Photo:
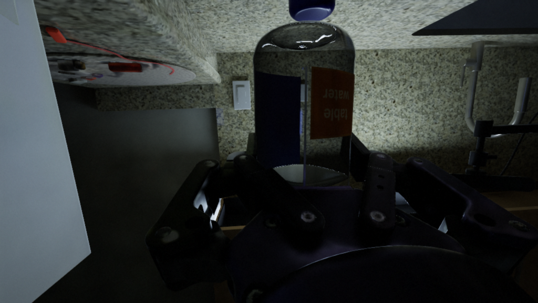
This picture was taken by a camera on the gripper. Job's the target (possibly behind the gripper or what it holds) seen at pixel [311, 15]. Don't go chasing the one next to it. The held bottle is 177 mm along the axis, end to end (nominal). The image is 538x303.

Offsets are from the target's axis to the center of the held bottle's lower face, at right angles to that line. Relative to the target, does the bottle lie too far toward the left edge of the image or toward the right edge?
It lies too far toward the left edge.
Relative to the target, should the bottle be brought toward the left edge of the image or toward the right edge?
It should be brought toward the right edge.
